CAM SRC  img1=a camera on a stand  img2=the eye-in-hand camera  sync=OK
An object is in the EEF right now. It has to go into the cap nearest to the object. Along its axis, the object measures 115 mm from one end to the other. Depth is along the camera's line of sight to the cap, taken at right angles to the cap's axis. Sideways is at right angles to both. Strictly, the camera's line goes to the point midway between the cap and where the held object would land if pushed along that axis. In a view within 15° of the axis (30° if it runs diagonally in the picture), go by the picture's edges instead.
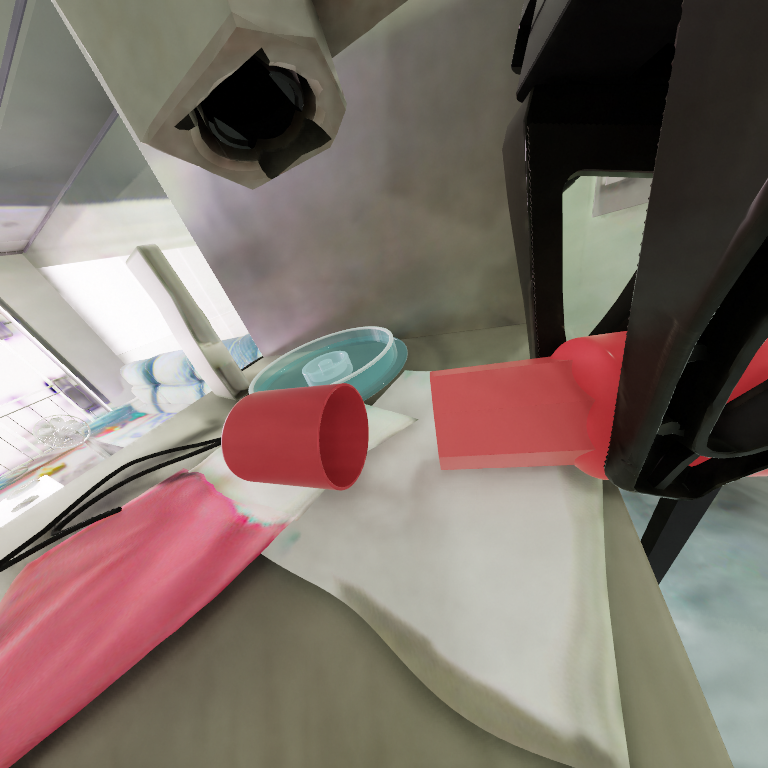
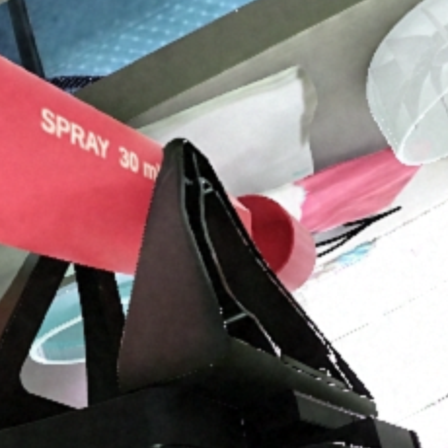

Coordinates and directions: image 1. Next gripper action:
Swing the object's tail end 4 deg toward the bottom of the picture and 7 deg toward the viewer, pivoting on its leading end. Shift the object 4.4 mm toward the bottom of the picture. Then slide it straight in.
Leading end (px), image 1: (434, 418)
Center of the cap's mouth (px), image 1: (348, 434)
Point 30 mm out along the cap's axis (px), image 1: (441, 434)
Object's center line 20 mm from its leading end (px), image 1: (508, 412)
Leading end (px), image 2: (214, 235)
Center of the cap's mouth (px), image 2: (248, 239)
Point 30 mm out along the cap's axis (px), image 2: (216, 220)
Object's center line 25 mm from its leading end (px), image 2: (168, 219)
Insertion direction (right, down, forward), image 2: [0.38, 0.43, 0.82]
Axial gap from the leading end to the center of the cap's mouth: 28.4 mm
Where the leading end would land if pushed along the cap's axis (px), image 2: (244, 251)
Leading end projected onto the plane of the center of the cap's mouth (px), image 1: (348, 420)
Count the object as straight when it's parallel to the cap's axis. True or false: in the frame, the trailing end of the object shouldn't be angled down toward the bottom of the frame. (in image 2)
True
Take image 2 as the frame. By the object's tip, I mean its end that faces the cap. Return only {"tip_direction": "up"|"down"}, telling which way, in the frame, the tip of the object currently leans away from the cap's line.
{"tip_direction": "up"}
